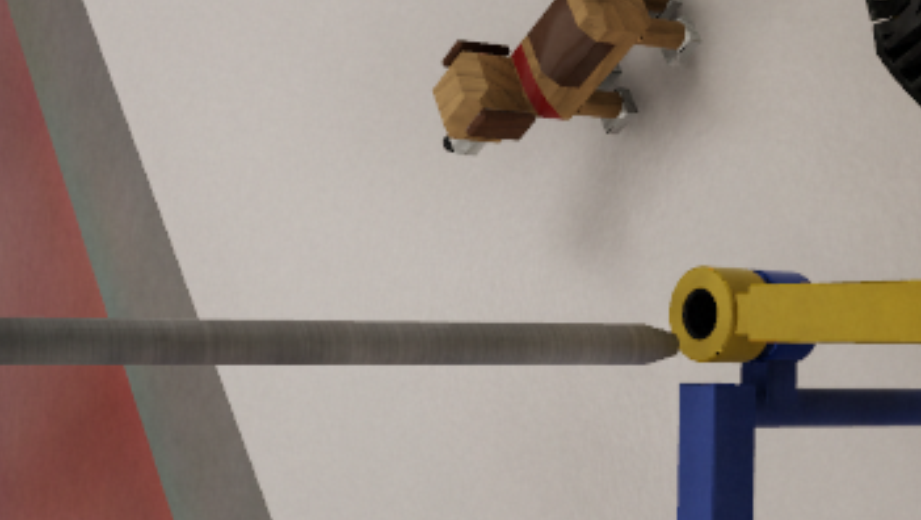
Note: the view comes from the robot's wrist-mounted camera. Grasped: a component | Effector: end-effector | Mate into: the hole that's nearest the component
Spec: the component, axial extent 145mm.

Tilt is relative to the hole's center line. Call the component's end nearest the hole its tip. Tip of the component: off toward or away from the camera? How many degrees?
Toward, 7°
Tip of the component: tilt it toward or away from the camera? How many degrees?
Away, 7°
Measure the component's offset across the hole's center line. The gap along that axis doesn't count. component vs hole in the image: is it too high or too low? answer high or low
low
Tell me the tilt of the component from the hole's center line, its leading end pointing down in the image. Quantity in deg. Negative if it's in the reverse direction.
-1
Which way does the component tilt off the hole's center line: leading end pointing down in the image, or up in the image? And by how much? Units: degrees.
up, 1°
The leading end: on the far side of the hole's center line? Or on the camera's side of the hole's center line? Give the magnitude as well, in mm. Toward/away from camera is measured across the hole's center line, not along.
far side, 3 mm
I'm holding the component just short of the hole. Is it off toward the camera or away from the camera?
It's off away from the camera.
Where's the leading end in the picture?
(672, 344)
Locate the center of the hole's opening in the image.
(699, 314)
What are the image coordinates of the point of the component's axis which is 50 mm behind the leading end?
(357, 342)
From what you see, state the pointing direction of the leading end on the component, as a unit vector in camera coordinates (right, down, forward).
[0.93, 0.02, 0.37]
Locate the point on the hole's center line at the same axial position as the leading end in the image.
(685, 313)
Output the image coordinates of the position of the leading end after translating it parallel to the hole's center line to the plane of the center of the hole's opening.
(687, 344)
